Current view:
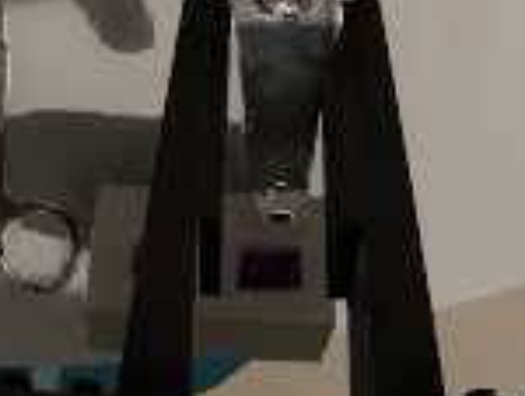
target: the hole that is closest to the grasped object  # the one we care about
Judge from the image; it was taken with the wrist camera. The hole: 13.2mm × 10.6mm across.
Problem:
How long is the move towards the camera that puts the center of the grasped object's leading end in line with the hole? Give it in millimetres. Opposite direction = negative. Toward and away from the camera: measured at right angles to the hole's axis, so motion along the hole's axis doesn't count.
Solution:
2.8
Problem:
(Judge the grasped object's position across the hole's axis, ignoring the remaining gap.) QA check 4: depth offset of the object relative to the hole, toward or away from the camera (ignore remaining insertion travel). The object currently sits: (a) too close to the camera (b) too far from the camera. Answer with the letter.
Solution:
b
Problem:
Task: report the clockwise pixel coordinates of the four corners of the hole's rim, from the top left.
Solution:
(239, 244), (301, 247), (301, 291), (238, 288)
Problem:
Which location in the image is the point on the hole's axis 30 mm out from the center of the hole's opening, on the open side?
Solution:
(287, 195)
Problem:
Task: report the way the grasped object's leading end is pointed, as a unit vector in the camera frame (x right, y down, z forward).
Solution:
[0.00, 0.64, 0.77]
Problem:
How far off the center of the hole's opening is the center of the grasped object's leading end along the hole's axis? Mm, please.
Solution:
18.8 mm
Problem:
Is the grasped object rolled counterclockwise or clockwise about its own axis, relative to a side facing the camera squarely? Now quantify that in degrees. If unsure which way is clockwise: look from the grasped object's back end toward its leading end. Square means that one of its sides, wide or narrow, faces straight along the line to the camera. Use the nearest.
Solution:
1° clockwise
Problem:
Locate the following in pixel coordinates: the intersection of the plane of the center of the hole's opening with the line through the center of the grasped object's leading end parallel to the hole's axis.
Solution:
(270, 256)
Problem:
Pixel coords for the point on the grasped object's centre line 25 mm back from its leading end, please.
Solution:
(282, 140)
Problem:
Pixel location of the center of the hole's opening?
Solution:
(270, 268)
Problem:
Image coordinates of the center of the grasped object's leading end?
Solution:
(280, 212)
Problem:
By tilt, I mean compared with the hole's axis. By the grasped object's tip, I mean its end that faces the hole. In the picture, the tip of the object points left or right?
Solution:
right
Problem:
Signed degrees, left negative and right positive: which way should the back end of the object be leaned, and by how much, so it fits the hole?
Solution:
+6°
